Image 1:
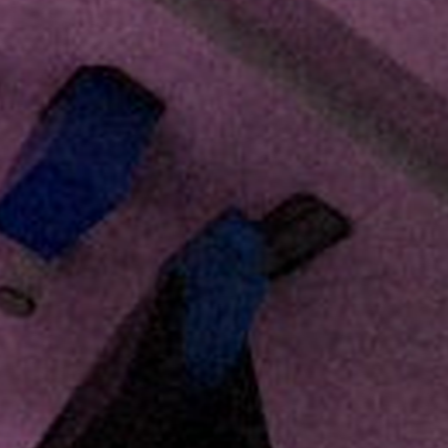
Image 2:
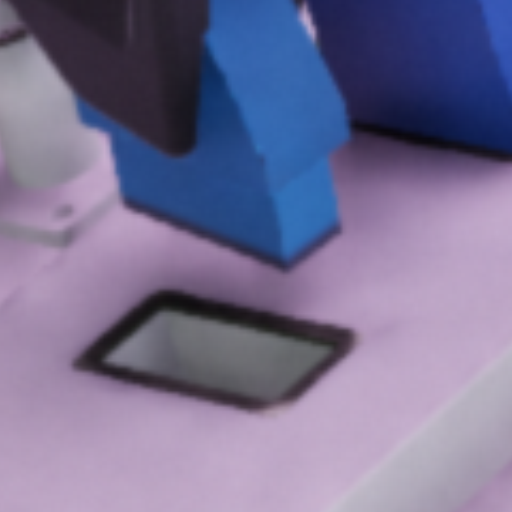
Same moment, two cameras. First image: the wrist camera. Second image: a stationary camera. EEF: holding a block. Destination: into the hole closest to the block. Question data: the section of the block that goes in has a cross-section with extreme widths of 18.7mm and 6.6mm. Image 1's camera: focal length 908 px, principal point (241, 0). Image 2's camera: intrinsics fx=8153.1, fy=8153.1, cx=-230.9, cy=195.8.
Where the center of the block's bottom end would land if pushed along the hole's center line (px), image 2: (250, 272)
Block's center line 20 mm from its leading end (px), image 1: (183, 350)
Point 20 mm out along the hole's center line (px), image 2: (141, 145)
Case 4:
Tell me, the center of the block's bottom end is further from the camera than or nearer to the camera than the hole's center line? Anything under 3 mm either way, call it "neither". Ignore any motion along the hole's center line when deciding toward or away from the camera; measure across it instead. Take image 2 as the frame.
Further
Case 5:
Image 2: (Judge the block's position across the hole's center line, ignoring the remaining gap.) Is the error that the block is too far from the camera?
Yes
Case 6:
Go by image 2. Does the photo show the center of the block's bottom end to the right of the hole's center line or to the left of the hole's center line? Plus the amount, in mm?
Right, 4.8 mm
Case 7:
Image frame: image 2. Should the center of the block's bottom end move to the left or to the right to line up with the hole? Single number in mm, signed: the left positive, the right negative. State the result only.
4.8
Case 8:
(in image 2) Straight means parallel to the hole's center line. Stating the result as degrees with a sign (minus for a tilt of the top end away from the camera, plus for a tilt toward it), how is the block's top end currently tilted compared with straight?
+4.8°
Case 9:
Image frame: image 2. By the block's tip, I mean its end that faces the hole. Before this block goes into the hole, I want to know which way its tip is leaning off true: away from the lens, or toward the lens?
Away from the lens
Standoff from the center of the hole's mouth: 5.2 mm
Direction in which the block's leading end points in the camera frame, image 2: [0.20, 0.82, 0.54]
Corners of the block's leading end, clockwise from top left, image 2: (122, 207), (176, 166), (342, 231), (288, 273)
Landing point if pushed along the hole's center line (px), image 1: (219, 219)
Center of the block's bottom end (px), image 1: (211, 246)
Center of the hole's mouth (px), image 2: (215, 351)
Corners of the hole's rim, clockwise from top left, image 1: (229, 250), (305, 197), (348, 226), (269, 276)
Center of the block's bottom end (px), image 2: (231, 219)
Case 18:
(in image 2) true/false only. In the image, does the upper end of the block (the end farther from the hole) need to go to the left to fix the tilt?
true
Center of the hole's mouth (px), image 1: (286, 239)
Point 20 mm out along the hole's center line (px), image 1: (261, 350)
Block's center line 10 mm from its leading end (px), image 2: (211, 117)
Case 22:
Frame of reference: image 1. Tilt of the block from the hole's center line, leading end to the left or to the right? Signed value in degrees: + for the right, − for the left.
-1.5
